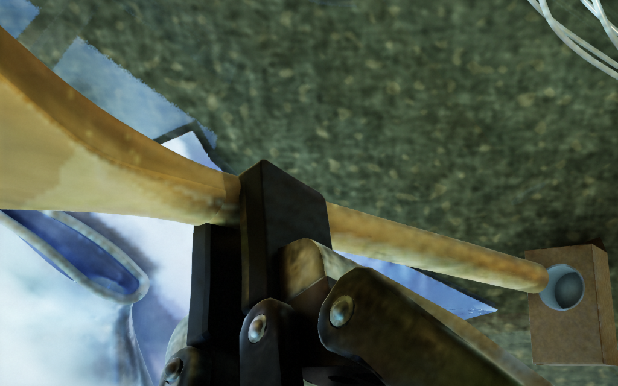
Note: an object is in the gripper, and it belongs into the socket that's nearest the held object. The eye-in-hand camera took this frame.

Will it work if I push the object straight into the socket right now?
No. Shift the object 7.6 mm nearer to the camera. Then push it straight in.
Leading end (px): x=534, y=278
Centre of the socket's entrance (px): x=560, y=287
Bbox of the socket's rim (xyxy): [539, 265, 583, 308]
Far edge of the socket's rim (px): x=540, y=279
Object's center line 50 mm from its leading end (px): x=482, y=263
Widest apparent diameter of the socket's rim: 44 px
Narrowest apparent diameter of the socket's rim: 43 px
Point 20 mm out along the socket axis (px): x=545, y=281
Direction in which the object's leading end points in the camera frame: [0.64, 0.21, 0.74]
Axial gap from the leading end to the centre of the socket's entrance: 11.2 mm
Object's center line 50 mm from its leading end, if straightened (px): x=487, y=260
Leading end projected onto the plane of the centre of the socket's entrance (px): x=543, y=281
